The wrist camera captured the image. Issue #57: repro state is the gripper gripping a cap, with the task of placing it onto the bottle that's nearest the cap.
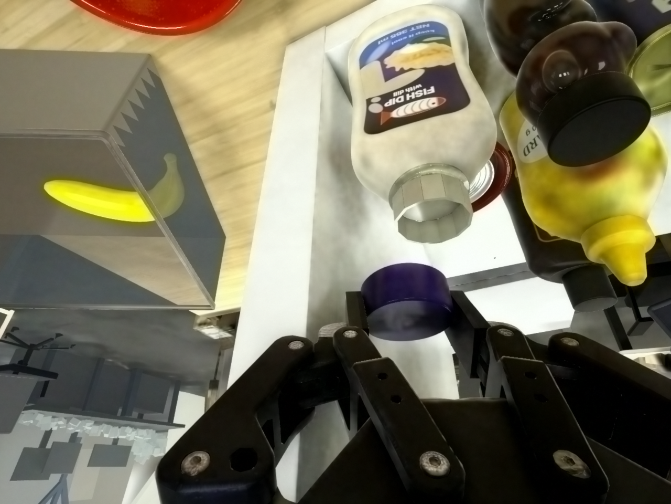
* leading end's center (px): (402, 288)
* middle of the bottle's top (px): (432, 223)
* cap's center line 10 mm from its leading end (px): (405, 307)
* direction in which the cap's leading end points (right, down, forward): [-0.01, -0.79, 0.61]
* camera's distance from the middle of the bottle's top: 17.4 cm
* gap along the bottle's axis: 26.6 mm
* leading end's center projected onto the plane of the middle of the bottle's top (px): (397, 241)
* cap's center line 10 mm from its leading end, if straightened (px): (404, 308)

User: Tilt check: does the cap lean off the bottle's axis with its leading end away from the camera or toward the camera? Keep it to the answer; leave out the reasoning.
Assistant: away

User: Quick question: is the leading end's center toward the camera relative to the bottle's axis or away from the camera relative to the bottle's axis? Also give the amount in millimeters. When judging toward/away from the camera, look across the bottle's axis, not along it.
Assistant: 11.0 mm away

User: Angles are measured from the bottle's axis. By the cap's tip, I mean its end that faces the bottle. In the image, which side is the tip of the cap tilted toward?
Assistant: Left

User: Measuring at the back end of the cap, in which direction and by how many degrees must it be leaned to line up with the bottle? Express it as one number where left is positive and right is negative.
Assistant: +2°
